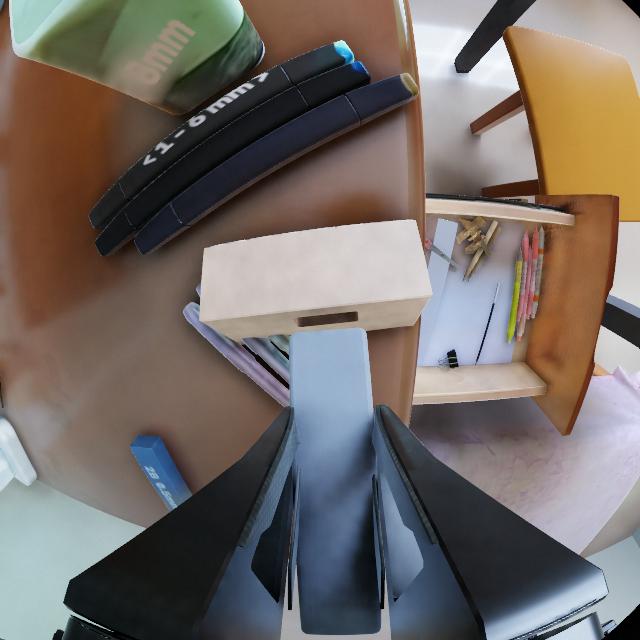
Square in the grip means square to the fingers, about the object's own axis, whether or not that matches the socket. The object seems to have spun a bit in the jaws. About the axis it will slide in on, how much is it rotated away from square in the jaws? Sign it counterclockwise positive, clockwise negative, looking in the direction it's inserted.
4.6°
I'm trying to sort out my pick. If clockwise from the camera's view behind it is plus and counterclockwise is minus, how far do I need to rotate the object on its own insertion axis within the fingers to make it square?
4.6°
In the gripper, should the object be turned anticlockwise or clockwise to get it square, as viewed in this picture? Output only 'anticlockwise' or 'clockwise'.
clockwise
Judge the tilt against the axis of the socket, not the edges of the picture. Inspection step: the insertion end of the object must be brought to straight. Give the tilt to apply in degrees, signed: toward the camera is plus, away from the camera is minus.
5.9°
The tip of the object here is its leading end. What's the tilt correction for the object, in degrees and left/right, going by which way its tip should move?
1.6° left
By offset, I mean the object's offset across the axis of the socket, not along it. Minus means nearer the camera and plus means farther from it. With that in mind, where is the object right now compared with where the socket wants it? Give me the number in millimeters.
-19 mm
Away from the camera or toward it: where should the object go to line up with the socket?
Away from it
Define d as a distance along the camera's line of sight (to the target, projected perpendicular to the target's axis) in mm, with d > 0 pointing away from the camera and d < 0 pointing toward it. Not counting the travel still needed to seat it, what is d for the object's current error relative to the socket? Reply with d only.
-19
